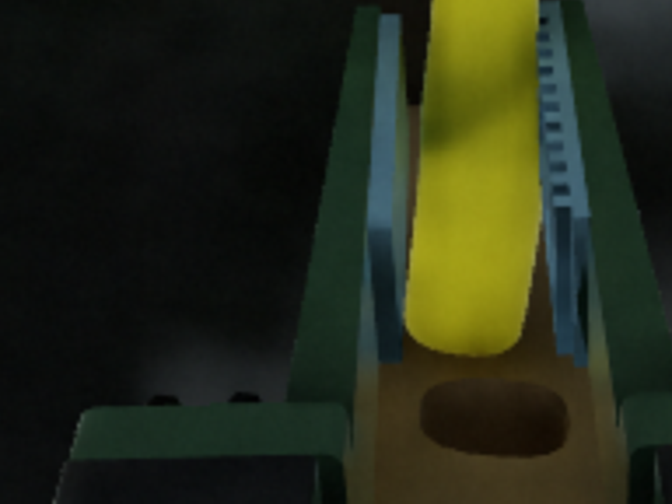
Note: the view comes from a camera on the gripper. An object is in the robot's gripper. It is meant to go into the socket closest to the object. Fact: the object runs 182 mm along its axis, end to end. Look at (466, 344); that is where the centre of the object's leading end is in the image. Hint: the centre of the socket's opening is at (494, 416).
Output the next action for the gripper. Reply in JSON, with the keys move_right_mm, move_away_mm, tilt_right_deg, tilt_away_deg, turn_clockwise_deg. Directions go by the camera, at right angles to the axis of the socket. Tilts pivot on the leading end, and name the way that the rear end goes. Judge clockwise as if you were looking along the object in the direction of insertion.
{"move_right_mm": 5.0, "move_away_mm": -13.0, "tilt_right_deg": 0, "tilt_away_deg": 0, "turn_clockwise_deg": 0}

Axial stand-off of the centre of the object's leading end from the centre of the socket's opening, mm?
1.0 mm

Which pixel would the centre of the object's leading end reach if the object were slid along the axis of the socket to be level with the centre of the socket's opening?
(466, 348)

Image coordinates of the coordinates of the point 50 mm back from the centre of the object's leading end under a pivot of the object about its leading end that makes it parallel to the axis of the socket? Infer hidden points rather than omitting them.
(477, 107)
